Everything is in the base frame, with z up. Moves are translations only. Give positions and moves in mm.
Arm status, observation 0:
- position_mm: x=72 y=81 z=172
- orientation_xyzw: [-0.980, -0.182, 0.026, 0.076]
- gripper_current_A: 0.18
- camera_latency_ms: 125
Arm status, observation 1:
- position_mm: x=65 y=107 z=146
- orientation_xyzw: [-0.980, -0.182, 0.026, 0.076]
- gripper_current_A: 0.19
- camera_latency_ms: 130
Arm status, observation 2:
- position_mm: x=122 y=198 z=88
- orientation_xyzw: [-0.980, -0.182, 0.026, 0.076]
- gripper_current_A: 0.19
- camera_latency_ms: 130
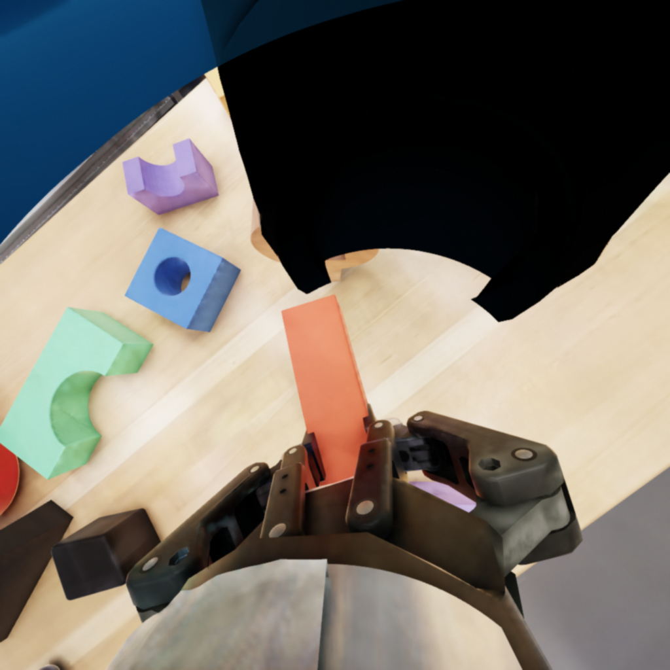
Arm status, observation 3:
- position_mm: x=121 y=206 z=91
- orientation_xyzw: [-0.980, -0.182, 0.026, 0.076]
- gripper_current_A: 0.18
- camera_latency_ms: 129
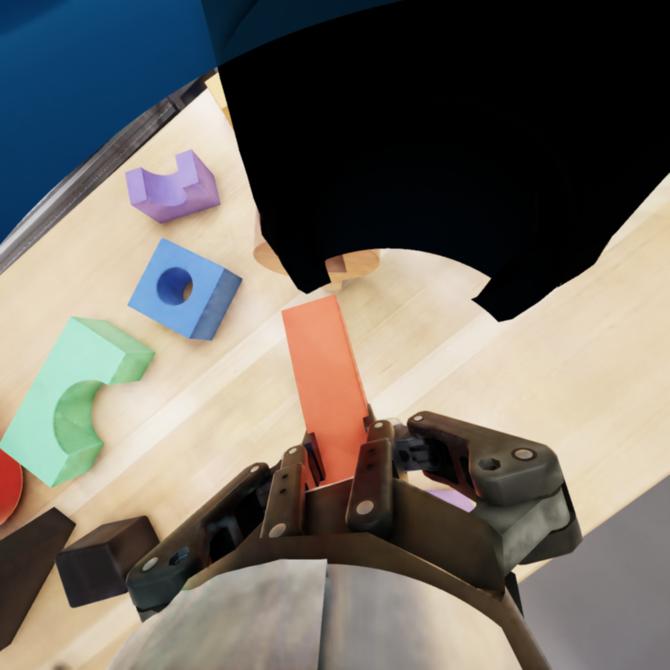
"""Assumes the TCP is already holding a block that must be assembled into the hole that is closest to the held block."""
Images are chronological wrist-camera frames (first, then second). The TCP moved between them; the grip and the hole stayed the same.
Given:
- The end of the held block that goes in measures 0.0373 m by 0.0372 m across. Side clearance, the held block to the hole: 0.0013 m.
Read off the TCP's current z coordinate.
91 mm
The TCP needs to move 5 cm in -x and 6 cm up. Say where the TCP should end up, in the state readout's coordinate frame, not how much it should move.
x=71 y=206 z=151
